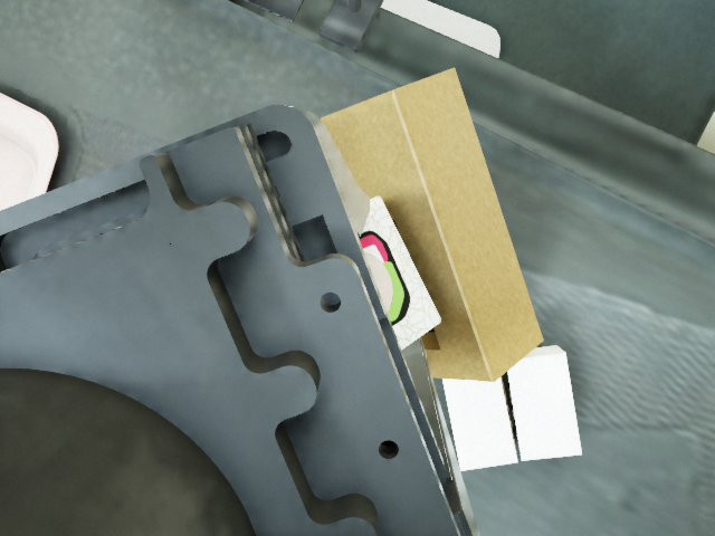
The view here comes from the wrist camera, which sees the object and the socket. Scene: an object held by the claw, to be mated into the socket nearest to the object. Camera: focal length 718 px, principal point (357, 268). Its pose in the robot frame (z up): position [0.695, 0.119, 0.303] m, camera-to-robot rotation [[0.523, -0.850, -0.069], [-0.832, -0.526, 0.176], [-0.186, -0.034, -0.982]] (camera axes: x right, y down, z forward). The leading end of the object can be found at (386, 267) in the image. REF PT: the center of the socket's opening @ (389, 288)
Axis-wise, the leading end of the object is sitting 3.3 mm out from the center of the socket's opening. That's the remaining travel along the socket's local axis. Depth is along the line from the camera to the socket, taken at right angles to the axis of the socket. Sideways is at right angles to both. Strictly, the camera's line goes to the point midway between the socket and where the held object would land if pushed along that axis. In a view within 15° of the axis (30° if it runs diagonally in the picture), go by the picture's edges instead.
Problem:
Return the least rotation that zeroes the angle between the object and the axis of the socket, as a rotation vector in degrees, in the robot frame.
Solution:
[-1, -1, 0]
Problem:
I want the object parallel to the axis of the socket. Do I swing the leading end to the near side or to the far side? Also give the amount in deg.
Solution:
Near side, 1°
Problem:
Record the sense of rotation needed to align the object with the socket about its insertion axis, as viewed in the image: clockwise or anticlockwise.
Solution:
clockwise
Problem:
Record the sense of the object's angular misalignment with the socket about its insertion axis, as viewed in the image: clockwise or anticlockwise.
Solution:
anticlockwise
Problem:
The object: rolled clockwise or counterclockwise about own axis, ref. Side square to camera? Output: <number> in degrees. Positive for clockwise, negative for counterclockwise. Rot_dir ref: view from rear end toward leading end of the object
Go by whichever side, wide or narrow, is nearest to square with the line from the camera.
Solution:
+6
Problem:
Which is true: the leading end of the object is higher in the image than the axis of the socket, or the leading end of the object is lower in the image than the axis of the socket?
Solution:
Higher
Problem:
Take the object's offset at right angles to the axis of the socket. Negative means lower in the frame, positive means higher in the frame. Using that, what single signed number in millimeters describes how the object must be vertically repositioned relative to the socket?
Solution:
-5.2 mm
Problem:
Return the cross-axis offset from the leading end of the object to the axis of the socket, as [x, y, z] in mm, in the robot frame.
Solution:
[-7.0, -1.7, -5.8]
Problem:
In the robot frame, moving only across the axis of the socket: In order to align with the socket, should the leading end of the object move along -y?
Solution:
Yes
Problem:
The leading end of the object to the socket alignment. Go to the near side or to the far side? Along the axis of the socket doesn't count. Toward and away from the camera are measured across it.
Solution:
Far side
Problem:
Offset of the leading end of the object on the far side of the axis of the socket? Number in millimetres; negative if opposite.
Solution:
-7.6
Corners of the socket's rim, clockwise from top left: (340, 229), (395, 219), (442, 350), (385, 348)
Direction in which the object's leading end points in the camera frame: [0.68, -0.39, 0.62]
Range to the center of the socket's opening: 20.3 cm
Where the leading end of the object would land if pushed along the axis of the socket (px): (394, 263)
